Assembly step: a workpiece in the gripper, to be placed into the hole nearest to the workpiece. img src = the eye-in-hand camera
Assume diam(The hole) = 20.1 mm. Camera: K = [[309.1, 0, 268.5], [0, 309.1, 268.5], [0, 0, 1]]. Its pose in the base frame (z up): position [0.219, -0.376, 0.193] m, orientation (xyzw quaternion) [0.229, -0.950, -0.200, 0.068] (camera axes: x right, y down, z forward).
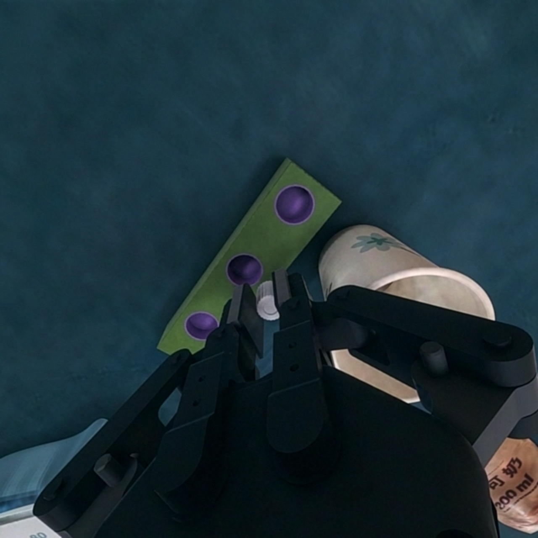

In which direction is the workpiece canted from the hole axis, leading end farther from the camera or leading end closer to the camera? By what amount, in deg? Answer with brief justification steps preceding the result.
If it were straight, the workpiece would be seen about 29° from end-on
It's seen about 25° from end-on
Its back end leans 29 - 25 = 4° closer to the camera, so its leading end points farther from the camera
Answer: 4° farther

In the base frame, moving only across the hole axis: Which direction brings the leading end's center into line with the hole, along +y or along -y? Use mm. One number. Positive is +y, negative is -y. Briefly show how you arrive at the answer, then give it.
Move right ≈ -14.5 mm, along [-0.89, -0.45, 0.00]
Move farther from the camera ≈ -5.5 mm, along [-0.45, 0.89, 0.00]
y: -14.5 × -0.45 + -5.5 × 0.89 = 1.6 mm
Answer: 1.6

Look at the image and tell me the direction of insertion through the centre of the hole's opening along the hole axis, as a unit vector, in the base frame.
[0.00, 0.00, -1.00]

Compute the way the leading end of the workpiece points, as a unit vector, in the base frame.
[-0.06, 0.05, -1.00]

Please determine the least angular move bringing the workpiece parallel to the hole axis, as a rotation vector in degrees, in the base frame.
[-3, -3, 0]

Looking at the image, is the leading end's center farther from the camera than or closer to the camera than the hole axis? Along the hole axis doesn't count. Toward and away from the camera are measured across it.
Farther

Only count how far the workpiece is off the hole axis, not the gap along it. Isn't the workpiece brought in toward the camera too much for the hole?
No

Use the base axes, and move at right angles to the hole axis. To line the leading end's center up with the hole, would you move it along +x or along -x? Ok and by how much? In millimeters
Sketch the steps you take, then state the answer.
Move right ≈ -14.5 mm, along [-0.89, -0.45, 0.00]
Move farther from the camera ≈ -5.5 mm, along [-0.45, 0.89, 0.00]
x: -14.5 × -0.89 + -5.5 × -0.45 = 15.4 mm
Answer: 15.4 mm +x

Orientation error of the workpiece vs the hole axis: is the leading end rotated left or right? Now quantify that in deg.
2° right

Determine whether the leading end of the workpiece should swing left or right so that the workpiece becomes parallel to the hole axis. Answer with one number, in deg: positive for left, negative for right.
2

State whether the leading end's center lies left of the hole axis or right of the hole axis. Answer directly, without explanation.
Right

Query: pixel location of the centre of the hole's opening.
(244, 270)

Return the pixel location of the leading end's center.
(270, 293)

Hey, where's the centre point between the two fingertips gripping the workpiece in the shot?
(267, 298)

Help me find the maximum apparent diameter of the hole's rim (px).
34

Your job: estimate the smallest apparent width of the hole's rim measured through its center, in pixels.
31

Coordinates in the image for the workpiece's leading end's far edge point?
(270, 305)

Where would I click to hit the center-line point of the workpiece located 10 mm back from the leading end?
(270, 301)

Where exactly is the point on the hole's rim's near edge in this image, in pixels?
(244, 254)

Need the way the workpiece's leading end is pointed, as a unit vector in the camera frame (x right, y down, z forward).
[-0.01, -0.35, 0.94]

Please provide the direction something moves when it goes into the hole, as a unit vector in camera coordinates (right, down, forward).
[-0.04, -0.41, 0.91]

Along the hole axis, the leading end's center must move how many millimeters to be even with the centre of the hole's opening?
17.5 mm

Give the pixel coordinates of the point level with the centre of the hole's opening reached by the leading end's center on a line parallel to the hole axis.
(269, 278)
